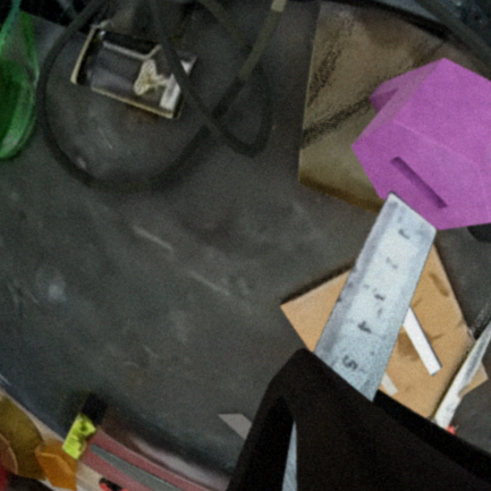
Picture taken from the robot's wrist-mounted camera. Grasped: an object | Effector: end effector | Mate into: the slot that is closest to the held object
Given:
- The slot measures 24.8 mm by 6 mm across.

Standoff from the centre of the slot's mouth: 10.9 mm
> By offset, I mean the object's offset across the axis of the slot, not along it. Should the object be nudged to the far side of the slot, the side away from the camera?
Yes
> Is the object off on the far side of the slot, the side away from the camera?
No
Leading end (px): (415, 209)
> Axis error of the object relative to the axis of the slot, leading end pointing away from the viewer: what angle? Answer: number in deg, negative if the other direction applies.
11
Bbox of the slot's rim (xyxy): [388, 156, 449, 209]
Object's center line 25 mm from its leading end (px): (386, 277)
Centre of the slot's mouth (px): (419, 183)
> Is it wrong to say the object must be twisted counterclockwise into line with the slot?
Yes
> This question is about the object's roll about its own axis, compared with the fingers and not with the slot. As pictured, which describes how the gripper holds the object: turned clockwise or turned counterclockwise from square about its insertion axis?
It's held turned counterclockwise from square.
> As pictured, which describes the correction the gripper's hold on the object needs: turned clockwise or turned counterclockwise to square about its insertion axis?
It needs to be turned clockwise.
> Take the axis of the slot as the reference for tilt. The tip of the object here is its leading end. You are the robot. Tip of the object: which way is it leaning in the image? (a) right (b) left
b
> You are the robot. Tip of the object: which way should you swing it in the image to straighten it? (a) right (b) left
a
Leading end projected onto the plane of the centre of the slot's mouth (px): (430, 183)
